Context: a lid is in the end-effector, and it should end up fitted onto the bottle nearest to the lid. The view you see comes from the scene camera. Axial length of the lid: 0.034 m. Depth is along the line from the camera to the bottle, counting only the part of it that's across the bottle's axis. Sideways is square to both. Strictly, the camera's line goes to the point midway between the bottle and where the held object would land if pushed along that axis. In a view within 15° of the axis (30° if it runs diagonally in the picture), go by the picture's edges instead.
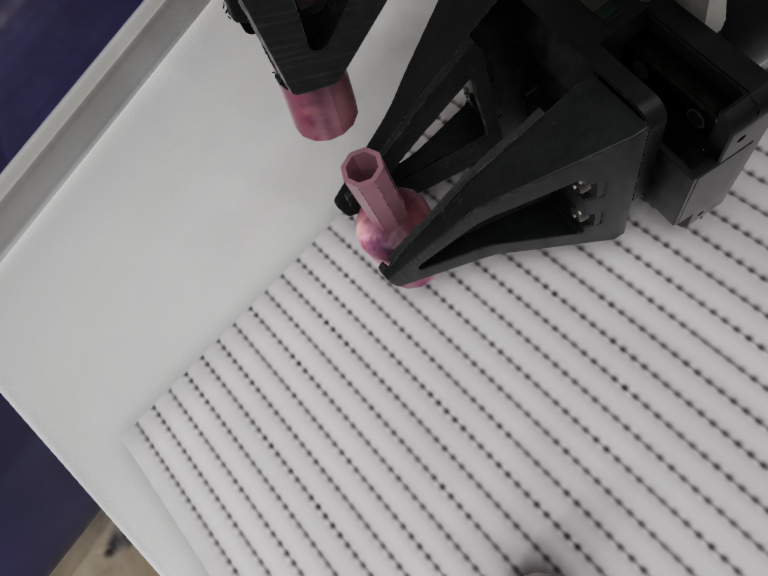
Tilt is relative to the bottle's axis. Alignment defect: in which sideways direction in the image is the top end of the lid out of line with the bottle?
Right
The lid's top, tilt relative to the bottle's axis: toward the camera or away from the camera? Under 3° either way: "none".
none
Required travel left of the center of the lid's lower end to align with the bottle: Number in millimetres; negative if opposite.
-1.3
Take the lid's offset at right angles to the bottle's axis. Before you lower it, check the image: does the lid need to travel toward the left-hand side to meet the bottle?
No
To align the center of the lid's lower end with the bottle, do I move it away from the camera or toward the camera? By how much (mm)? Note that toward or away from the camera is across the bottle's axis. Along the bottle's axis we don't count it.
Toward, 7.2 mm
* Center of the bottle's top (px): (361, 166)
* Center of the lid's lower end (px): (326, 117)
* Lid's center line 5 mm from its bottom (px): (322, 103)
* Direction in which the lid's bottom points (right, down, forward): [0.13, 0.41, 0.90]
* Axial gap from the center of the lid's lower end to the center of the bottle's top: 15.4 mm
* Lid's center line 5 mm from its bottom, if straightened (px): (319, 105)
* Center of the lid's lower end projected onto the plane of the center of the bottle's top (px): (346, 150)
